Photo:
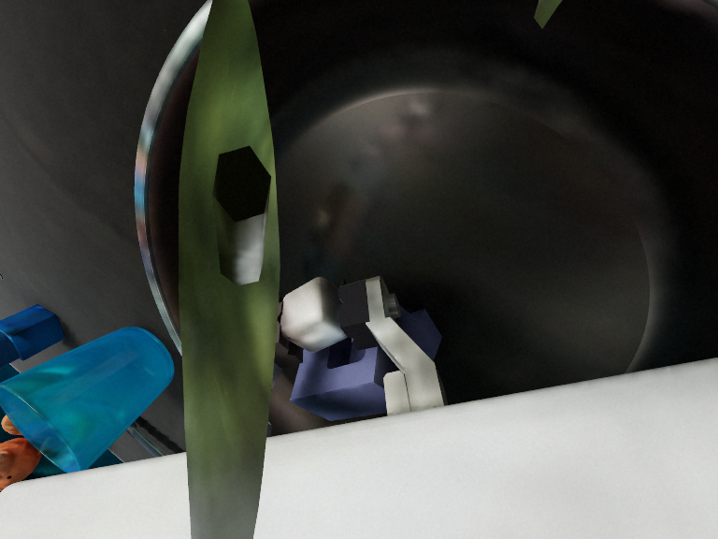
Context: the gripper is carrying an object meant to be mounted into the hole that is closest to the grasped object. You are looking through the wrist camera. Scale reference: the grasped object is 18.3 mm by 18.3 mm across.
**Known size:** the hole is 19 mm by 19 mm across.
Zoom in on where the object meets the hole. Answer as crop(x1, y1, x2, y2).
crop(290, 280, 410, 400)
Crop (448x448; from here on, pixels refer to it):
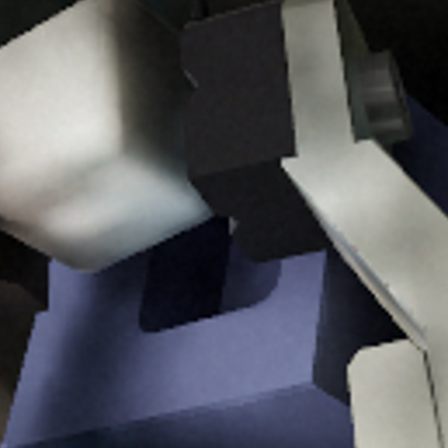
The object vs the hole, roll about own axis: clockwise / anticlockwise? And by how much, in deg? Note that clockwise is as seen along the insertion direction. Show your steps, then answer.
Across its leading end, its midline runs from [94, 208] to [235, 138]
Matched to the hole, that would run from [96, 194] to [234, 153]
So it's rolled about 10° anticlockwise
So: anticlockwise, 10 deg
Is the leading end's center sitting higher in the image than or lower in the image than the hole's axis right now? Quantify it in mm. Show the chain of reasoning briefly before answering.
Leading end at [162, 174], hole at [217, 231]
Gap along the axis ≈ 9.0 mm
Pushed straight in, it lands at [225, 217]
Its miss has a component of 15.8 px toward the top of the picture
Scale that way ≈ 10.18 px/mm
Offset = 15.8 / 10.18 = 1.6 mm
So: higher, 1.6 mm
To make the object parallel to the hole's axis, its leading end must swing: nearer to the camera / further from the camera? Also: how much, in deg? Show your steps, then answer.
If it were straight, the object would be seen about 57° from end-on
It's seen about 50° from end-on
Its rear end leans 57 - 50 = 7° nearer to the camera, so its leading end points further from the camera
So: nearer, 7 deg
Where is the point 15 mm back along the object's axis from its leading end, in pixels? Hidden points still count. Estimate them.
[55, 103]
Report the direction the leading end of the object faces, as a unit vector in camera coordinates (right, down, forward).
[0.60, 0.52, 0.61]
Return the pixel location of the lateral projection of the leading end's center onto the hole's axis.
[154, 188]
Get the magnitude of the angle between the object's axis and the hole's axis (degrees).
7 deg
